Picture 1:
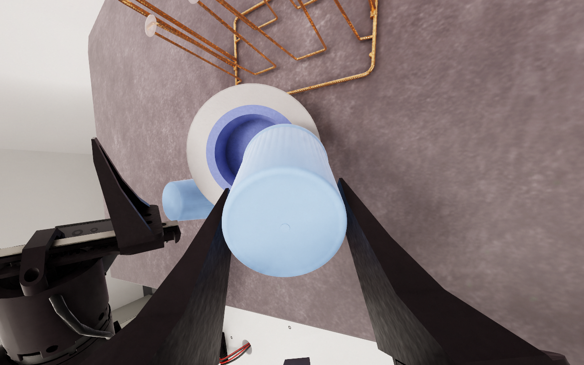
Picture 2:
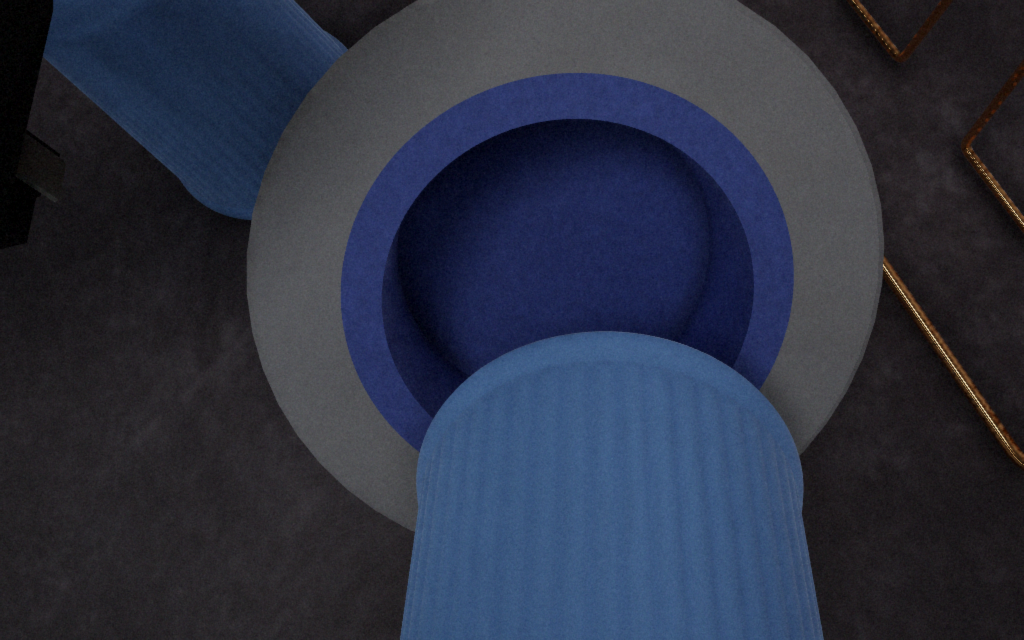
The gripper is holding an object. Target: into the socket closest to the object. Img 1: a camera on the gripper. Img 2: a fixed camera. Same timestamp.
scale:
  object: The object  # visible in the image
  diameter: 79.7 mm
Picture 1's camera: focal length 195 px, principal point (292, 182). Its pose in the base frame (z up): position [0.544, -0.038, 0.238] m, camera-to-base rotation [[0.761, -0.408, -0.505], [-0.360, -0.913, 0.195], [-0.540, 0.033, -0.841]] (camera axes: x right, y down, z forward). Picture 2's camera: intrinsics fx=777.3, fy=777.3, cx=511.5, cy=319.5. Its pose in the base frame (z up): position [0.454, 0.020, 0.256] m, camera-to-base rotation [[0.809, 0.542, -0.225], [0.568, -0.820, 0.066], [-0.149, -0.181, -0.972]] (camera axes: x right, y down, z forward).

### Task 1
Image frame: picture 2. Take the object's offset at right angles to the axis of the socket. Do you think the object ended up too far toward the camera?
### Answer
No

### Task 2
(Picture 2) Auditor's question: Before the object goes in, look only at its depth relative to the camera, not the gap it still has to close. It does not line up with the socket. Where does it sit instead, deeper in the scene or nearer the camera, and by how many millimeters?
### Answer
Deeper in the scene, 34.0 mm

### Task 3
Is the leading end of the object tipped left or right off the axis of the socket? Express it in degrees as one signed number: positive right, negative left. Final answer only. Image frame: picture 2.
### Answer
9

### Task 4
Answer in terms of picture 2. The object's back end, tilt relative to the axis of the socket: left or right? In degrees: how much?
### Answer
Left, 9°

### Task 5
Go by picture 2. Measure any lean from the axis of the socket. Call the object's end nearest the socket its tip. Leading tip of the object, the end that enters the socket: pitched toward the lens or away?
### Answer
Toward the lens
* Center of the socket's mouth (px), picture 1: (254, 155)
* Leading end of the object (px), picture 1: (285, 168)
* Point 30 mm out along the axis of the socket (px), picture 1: (249, 156)
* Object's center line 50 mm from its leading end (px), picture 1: (285, 186)
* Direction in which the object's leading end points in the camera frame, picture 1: [-0.03, -0.32, 0.95]
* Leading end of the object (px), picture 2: (604, 495)
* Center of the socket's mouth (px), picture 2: (568, 308)
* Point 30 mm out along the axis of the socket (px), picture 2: (586, 369)
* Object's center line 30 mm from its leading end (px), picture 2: (605, 607)
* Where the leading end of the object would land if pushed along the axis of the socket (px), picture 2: (590, 440)
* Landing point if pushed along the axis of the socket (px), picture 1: (285, 166)

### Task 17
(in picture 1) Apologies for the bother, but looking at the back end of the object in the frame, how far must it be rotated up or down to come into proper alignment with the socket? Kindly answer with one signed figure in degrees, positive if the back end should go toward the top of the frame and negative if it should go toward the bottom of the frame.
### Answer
+9°

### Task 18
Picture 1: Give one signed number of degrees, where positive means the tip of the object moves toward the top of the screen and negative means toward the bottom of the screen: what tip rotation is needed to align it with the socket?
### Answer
-9
